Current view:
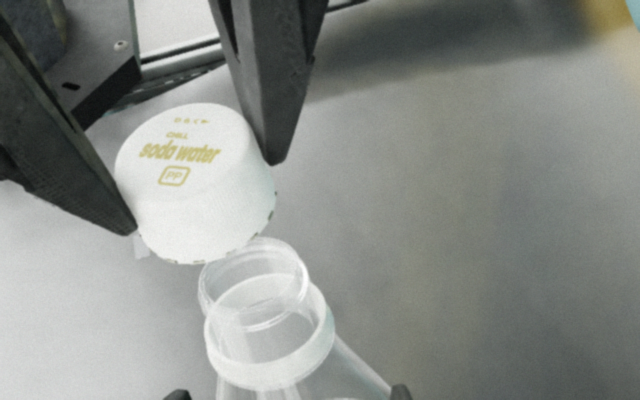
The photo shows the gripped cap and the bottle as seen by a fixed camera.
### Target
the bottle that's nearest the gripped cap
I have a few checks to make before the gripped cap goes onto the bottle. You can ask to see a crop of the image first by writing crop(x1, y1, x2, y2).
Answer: crop(90, 50, 440, 400)
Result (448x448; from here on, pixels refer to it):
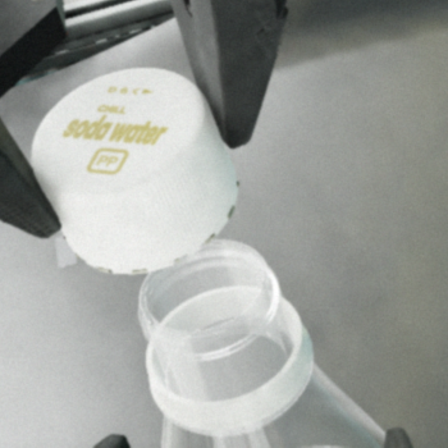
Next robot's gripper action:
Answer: Tilt the gripped cap's tail end 3 degrees right and 3 degrees farther from the camera, pivoting on its lower end. Shift the gripped cap 3.9 mm right and 6.2 mm farther from the camera. Then slide it straight on.
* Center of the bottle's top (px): (203, 286)
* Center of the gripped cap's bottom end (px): (151, 205)
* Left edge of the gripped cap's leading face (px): (65, 239)
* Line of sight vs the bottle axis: 47 degrees
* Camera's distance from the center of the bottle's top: 28.0 cm
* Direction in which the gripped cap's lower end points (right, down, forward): [0.23, 0.68, 0.70]
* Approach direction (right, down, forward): [0.20, 0.73, 0.65]
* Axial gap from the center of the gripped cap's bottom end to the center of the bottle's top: 27.3 mm
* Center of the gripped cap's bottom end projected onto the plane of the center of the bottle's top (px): (191, 316)
